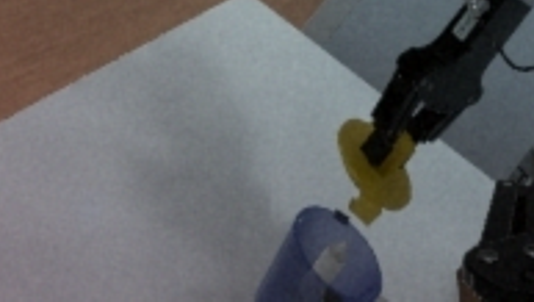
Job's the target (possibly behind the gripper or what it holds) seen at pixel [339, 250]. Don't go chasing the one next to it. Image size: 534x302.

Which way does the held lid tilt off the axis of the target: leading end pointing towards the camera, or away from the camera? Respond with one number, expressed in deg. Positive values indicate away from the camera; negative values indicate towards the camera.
5

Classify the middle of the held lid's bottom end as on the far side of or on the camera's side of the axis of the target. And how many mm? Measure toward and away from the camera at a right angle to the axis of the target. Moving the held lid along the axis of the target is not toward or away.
Hard to tell from this view: somewhere between 34.0 mm to the far side and 47.0 mm to the far side. I'd look again from closer, or from another side.

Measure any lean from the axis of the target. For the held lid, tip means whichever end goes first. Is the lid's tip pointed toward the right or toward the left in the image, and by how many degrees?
Toward the left, 9°

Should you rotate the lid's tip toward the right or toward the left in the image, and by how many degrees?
Toward the right, 9°
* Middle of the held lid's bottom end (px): (364, 172)
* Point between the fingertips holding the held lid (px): (380, 159)
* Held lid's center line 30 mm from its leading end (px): (395, 143)
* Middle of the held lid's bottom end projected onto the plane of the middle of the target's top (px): (338, 206)
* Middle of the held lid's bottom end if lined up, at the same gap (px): (368, 212)
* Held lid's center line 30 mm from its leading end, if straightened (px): (392, 137)
